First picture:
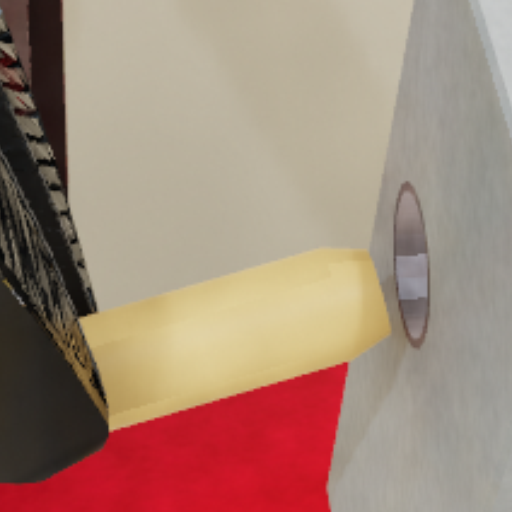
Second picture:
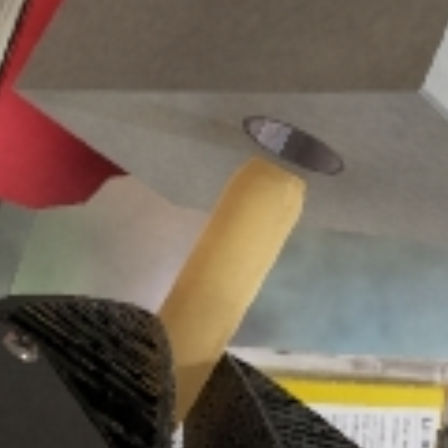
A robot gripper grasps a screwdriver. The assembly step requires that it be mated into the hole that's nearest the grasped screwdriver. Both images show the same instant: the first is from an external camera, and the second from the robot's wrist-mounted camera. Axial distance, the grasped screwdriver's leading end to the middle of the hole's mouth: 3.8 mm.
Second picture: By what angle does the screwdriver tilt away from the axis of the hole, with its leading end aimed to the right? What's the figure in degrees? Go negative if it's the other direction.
+3
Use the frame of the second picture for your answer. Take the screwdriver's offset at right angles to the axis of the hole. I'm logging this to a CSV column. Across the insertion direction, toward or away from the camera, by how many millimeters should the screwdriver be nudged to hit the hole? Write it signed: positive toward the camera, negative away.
3
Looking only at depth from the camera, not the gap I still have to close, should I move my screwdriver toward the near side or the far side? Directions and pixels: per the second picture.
Toward the near side.
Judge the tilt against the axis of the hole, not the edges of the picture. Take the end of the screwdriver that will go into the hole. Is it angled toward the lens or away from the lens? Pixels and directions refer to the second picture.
Toward the lens
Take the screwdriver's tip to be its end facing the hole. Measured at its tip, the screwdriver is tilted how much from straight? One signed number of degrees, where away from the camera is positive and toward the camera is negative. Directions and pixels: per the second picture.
-14°
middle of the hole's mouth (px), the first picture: [410, 264]
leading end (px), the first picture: [378, 291]
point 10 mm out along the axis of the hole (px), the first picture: [324, 269]
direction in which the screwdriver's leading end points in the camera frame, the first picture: [0.96, -0.26, 0.13]
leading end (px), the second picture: [280, 169]
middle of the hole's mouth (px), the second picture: [293, 146]
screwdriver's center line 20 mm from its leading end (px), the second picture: [223, 272]
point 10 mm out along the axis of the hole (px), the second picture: [268, 197]
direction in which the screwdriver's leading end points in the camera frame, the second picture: [0.48, -0.87, 0.15]
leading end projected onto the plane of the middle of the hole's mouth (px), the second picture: [289, 150]
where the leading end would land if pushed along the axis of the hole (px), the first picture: [410, 289]
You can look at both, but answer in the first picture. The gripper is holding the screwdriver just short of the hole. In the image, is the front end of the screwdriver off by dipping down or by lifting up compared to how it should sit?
up
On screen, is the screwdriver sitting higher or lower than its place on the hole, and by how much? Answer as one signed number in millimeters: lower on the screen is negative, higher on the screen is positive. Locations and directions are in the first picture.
-3 mm
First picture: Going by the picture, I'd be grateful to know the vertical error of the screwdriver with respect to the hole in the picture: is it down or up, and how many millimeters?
Down, 3 mm
